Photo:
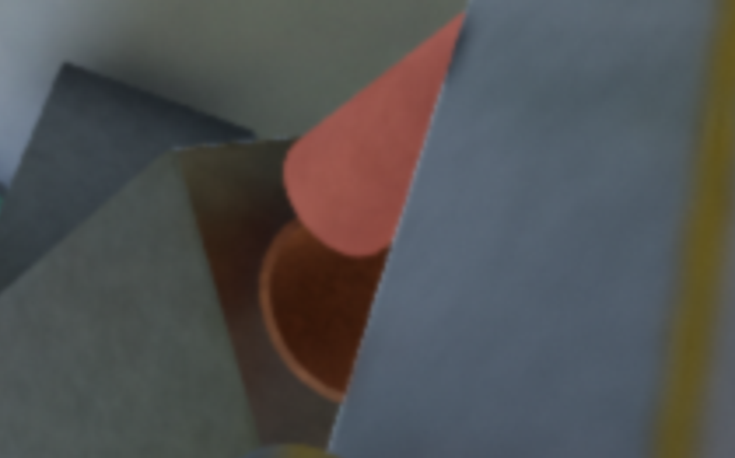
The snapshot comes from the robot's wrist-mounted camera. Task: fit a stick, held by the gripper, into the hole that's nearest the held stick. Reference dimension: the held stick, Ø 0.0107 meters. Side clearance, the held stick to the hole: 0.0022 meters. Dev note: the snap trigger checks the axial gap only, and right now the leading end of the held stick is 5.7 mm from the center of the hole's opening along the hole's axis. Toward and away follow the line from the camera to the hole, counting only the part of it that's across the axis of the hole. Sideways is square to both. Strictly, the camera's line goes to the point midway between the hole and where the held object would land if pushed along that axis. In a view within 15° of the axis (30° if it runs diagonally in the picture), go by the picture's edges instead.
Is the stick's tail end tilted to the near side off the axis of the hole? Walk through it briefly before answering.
Leading end at (335, 198)
10 mm back along its center line: (419, 134)
If it were straight, that would be at (403, 148)
The difference has a component of 23.8 px to the far side
At about 10.01 px/mm, that's 23.8 / 10.01 = 2.4 mm
Its tail end leans asin(2.4 / 10) = 14° that way, so its leading end points to the near side
=> no

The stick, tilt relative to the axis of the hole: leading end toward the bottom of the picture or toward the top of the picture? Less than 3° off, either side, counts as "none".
none
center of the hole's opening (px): (354, 305)
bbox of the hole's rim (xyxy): [270, 217, 434, 397]
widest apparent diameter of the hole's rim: 189 px
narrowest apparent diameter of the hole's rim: 153 px
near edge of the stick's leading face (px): (298, 222)
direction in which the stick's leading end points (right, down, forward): [-0.72, 0.54, 0.44]
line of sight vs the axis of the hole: 37°
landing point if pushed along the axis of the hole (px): (299, 225)
